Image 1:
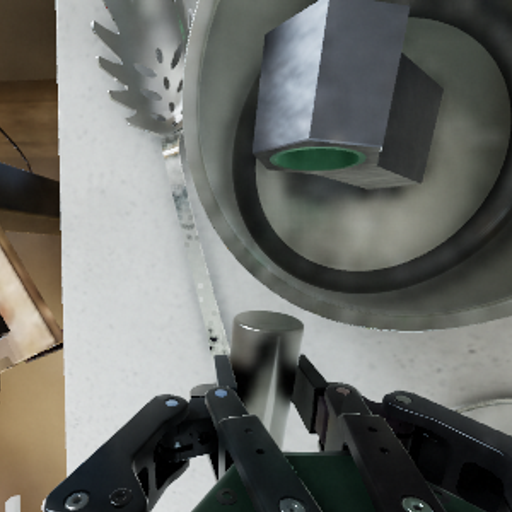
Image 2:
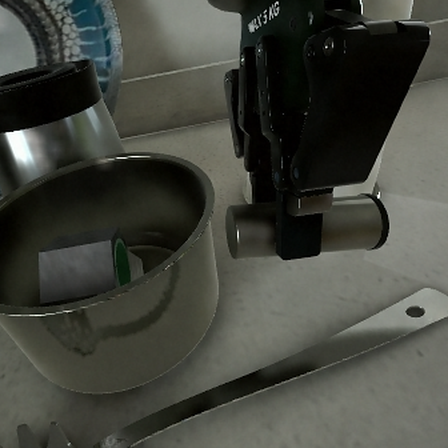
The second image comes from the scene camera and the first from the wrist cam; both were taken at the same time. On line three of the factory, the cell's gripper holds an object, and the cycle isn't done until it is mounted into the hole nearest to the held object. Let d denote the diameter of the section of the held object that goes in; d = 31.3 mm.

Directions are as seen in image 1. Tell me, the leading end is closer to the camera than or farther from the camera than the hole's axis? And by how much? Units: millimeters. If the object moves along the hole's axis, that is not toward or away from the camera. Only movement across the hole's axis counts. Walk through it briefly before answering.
Image 1: leading end at (268, 319), hole at (315, 160)
Image 2: leading end at (230, 232), hole at (123, 268)
Let g be the gap along the axis, d the offset away from image 1's camera, and s the offset to the right in image 1
s ≈ -10.6 mm
In image 1 it looks 62.2 mm out along the axis: 0.97 g + 0.23 d + 0.01 s = 62.2
In image 2 it looks -10.0 mm across the axis (down is positive): 0.72 d - 0.69 s = -10.0
Solving: g = 69.9 mm, d = -24.0 mm
So: 24.0 mm closer
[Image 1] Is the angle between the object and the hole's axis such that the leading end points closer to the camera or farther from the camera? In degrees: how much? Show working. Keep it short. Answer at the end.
If it were straight, the object would be seen about 100° from end-on
It's seen about 107° from end-on
Its rear end leans 107 - 100 = 7° farther from the camera, so its leading end points closer to the camera
So: 7° closer
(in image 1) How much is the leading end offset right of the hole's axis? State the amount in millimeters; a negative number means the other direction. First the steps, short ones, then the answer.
Leading end at (268, 319), hole at (315, 160)
Gap along the axis ≈ 69.9 mm
Pushed straight in, it lands at (291, 144)
Its miss has a component of 26.3 px left
Scale that way ≈ 2.49 px/mm
Offset = 26.3 / 2.49 = 10.6 mm
So: -10.6
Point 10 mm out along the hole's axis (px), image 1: (312, 184)
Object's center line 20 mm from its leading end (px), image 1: (262, 360)
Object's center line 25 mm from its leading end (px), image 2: (273, 229)
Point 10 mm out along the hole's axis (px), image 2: (138, 266)
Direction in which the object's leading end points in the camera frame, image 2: [-1.00, 0.08, -0.02]
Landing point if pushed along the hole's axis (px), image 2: (111, 253)
